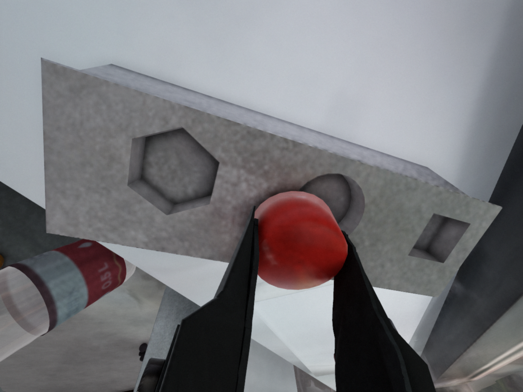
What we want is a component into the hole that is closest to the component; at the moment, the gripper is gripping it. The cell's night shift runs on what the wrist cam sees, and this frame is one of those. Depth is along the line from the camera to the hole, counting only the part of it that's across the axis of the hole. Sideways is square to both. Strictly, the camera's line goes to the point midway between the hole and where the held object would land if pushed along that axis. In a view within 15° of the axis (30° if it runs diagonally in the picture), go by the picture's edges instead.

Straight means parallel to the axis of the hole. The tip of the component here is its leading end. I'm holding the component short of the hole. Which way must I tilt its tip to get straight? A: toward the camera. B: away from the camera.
B
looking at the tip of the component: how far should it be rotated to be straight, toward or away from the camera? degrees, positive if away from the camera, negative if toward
+5°
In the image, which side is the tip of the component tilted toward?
Right
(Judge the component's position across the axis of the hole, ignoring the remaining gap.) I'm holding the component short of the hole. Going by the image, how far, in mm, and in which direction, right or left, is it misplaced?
14.6 mm, left
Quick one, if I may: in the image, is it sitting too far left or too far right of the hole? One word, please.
left
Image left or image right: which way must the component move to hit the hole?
Image right
